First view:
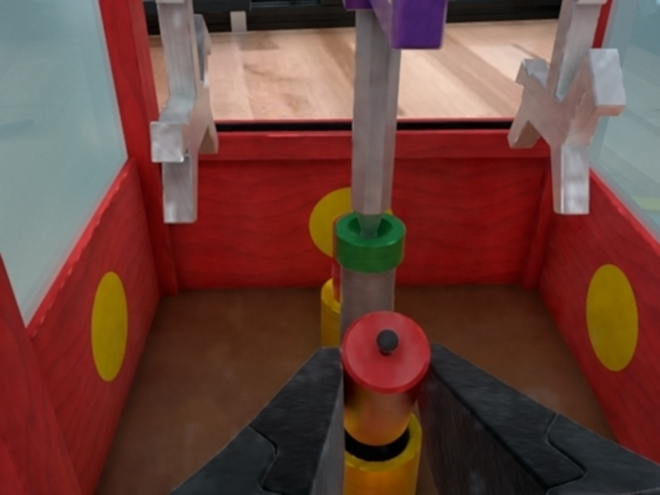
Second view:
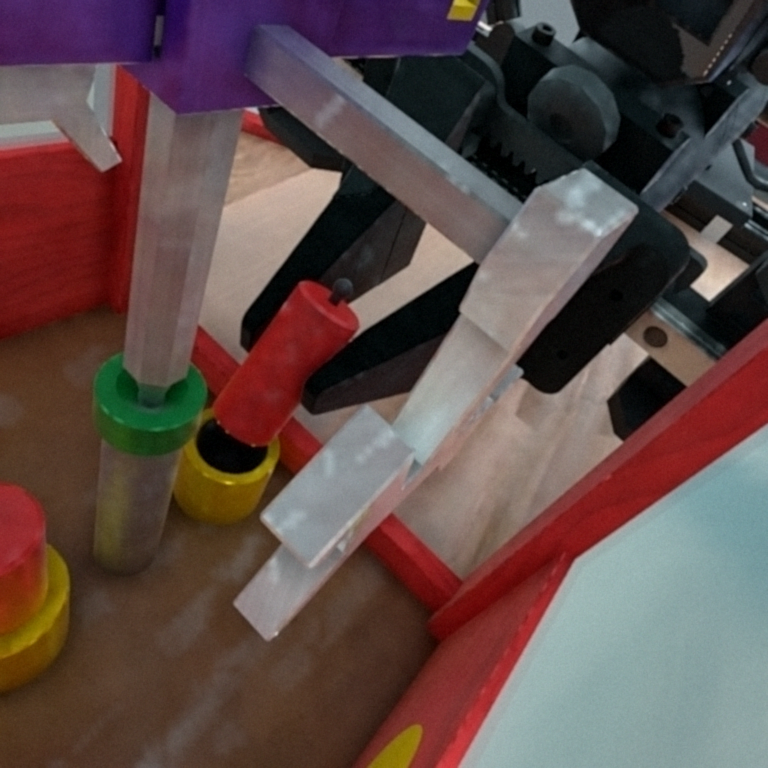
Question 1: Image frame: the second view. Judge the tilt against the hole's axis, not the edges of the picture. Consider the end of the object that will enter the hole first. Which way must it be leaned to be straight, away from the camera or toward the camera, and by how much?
Away from the camera, 21°

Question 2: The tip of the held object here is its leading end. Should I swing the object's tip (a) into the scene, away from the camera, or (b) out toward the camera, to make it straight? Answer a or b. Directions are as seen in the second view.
a

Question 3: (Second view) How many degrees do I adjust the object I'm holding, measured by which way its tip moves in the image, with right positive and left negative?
15°

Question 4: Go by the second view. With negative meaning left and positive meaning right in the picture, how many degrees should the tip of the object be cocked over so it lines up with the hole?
15°
